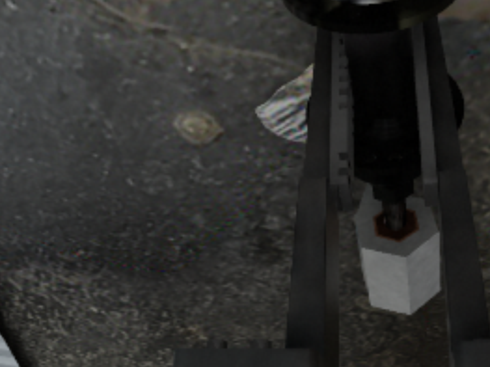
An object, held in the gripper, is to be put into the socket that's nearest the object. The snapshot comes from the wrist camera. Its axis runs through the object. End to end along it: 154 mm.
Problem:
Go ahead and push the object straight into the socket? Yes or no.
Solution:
No. Swing the object's back end 5.5° further from the camera, pivoting on its leading end. Move the object 5.1 mm further from the camera. Then slide it straight in.
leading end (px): (395, 222)
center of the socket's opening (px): (395, 223)
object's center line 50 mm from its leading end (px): (385, 119)
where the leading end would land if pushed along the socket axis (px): (396, 234)
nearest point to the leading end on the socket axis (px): (394, 210)
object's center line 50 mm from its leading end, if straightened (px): (385, 107)
